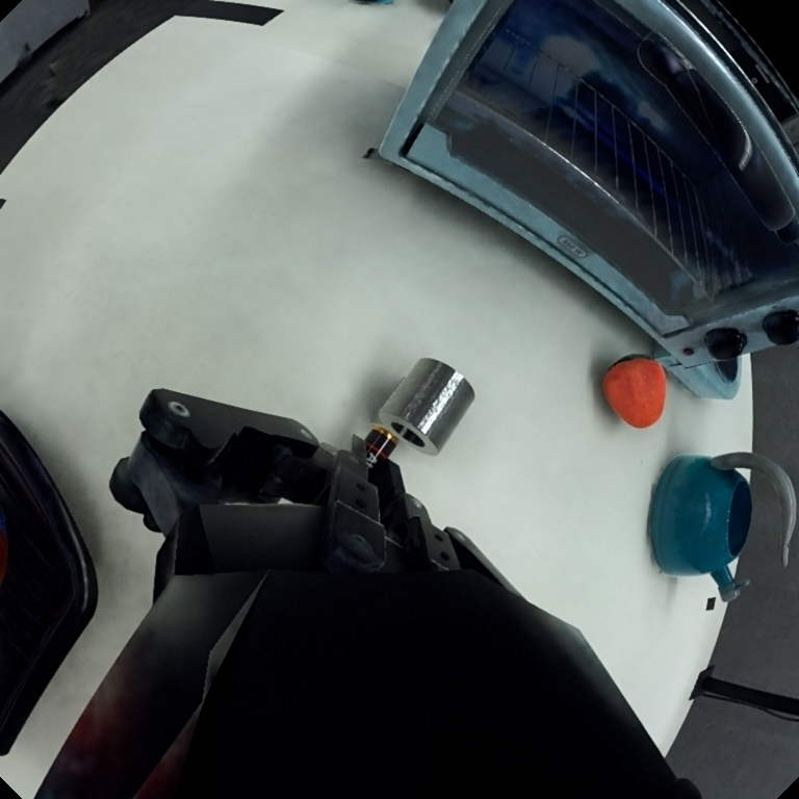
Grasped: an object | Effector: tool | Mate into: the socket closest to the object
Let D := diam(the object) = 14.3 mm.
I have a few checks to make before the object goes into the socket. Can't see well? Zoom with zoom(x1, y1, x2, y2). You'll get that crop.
zoom(340, 350, 450, 460)
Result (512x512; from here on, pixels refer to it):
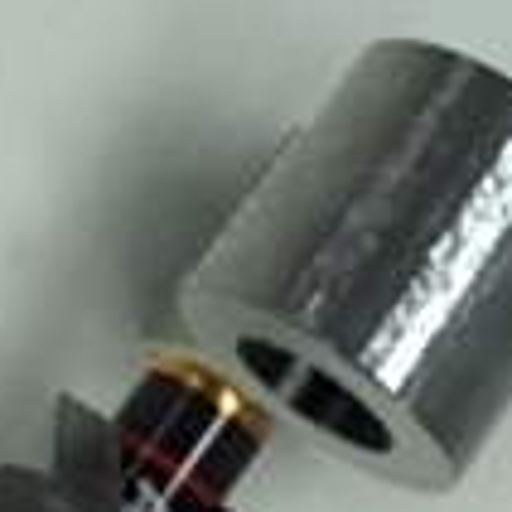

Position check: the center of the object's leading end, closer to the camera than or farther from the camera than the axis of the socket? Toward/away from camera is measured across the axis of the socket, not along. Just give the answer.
closer

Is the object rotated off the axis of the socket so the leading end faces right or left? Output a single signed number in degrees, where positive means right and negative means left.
-1
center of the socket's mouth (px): [314, 396]
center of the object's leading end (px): [215, 391]
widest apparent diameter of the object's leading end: 141 px
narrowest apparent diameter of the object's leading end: 33 px
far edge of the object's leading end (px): [207, 405]
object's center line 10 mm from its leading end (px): [158, 472]
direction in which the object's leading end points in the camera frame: [0.55, -0.77, 0.32]
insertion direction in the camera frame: [0.56, -0.76, 0.32]
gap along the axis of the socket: 6.7 mm
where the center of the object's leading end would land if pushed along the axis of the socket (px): [253, 339]
